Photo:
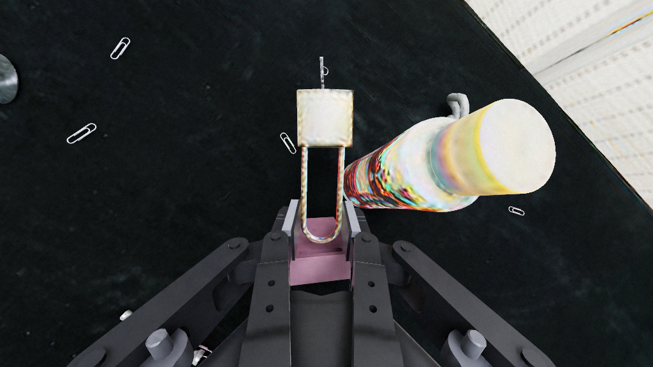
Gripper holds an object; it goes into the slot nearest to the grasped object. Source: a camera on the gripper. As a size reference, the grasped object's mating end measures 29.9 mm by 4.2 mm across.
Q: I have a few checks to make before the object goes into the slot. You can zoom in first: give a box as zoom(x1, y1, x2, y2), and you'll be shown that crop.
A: zoom(200, 100, 440, 340)
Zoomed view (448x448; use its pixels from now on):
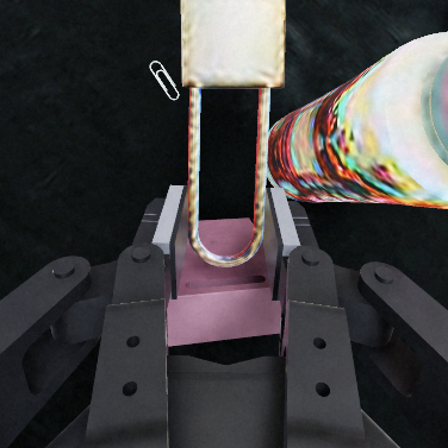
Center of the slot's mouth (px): (226, 281)
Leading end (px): (225, 266)
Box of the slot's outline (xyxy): [185, 274, 267, 289]
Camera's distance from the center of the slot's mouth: 14.7 cm
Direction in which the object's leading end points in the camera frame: [0.00, 0.99, 0.14]
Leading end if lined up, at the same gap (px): (226, 273)
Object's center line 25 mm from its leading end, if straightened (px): (225, 206)
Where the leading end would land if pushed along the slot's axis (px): (225, 274)
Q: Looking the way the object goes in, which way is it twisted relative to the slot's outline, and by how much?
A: Clockwise, 10°
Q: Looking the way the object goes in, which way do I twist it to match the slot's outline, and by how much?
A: Counterclockwise, 10°
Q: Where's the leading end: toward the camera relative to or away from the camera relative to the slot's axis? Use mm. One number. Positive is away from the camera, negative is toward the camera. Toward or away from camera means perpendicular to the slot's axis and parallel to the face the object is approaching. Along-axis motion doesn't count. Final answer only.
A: 5.4
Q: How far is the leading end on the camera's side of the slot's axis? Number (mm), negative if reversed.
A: -5.4
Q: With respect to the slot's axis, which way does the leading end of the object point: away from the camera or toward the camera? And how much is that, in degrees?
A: 2° toward
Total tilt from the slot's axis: 2°
